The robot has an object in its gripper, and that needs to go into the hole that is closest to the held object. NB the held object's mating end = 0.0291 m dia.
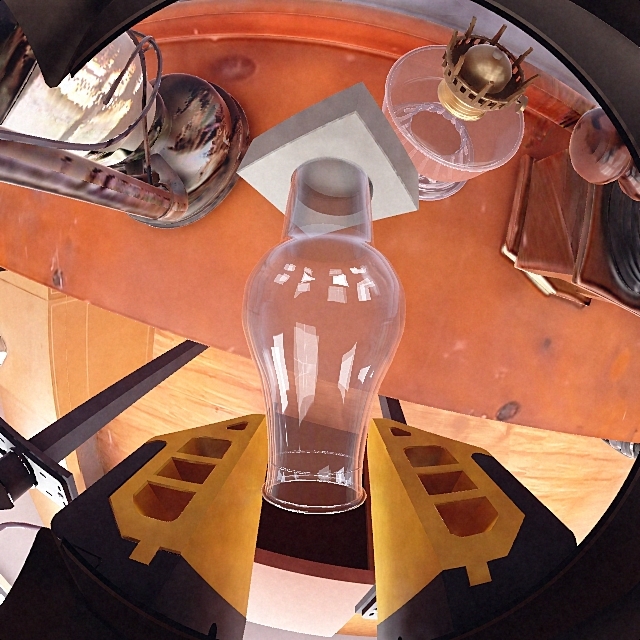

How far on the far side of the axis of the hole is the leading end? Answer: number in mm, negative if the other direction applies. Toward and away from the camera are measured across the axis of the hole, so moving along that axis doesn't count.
-9.1

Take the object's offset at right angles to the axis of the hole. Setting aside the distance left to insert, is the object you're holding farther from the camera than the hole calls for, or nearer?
Nearer

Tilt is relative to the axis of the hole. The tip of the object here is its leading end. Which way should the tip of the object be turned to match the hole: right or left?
Right

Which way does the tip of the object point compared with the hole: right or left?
Left

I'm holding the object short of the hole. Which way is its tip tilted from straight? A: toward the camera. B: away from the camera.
A

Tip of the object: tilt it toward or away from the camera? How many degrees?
Away, 8°
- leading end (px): [330, 180]
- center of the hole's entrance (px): [331, 189]
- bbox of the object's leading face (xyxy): [292, 155, 368, 201]
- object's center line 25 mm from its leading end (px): [327, 240]
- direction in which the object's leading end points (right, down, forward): [0.05, -0.98, 0.21]
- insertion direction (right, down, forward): [0.18, -0.92, 0.35]
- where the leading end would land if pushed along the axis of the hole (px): [332, 172]
